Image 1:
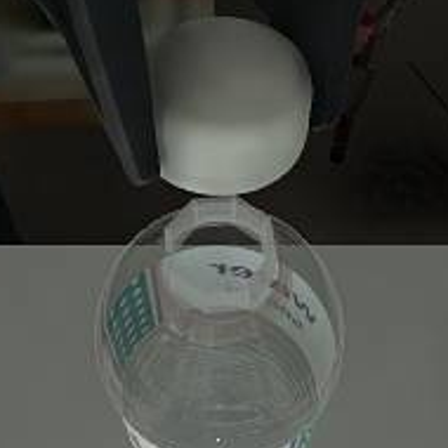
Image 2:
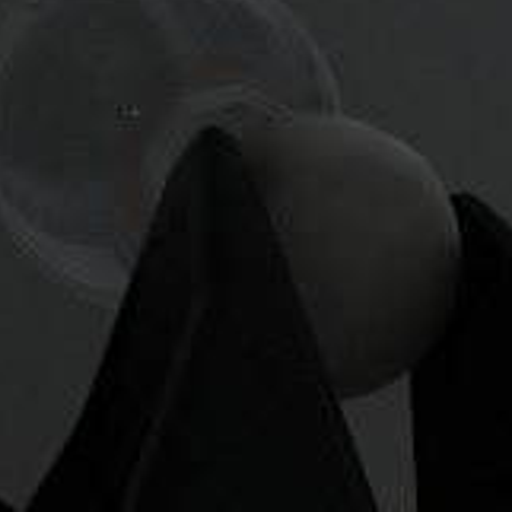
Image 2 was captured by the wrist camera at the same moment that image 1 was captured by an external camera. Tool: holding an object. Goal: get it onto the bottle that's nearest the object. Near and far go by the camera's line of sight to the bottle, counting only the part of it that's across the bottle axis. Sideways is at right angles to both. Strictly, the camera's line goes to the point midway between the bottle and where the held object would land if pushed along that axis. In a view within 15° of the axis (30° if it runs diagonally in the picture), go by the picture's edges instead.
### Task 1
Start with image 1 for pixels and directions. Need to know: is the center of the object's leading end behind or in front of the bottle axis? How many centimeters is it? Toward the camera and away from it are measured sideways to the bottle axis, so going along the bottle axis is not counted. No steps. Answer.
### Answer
0.34 cm behind
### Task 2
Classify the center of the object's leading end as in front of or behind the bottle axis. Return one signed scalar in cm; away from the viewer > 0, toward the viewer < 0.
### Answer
0.34
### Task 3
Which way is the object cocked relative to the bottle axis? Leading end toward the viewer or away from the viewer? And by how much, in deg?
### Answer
2° toward
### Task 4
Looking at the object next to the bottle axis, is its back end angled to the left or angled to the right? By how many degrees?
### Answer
1° right
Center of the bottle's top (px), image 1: [219, 242]
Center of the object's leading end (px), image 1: [220, 124]
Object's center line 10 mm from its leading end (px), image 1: [223, 82]
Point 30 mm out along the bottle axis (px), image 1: [222, 152]
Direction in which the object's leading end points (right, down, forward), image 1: [-0.22, 0.51, 0.83]
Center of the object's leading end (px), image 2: [307, 240]
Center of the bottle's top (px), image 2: [240, 170]
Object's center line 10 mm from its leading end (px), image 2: [337, 262]
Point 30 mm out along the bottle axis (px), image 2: [312, 208]
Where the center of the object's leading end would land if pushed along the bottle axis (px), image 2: [227, 191]
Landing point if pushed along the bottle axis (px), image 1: [217, 227]
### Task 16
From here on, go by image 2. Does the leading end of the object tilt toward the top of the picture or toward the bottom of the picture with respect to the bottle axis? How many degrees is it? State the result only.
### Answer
1° up
